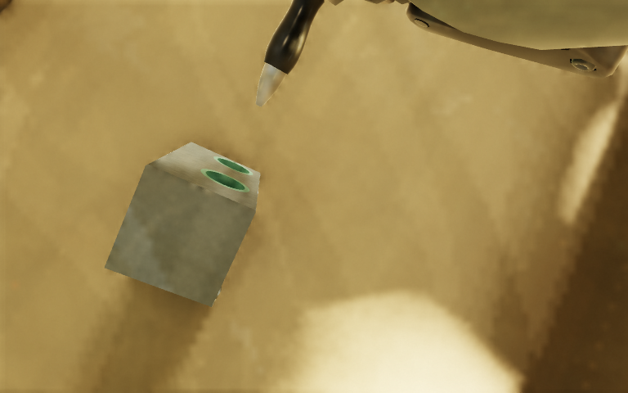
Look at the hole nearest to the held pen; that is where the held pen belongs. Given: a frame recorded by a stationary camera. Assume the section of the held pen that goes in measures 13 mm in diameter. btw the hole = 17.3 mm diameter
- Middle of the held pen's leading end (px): (258, 106)
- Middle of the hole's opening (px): (225, 180)
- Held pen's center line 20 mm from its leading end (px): (279, 61)
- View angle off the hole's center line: 77°
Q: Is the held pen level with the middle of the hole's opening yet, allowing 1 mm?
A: No
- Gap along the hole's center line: 33.1 mm
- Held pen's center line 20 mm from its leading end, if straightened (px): (278, 61)
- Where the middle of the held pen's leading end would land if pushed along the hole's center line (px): (226, 177)
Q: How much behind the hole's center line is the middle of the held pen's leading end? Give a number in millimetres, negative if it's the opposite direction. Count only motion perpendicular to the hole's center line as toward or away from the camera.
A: +6.5
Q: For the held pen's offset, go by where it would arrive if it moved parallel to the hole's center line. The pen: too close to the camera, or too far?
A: Too far
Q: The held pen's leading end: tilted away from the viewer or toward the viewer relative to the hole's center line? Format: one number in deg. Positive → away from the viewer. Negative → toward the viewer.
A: +3
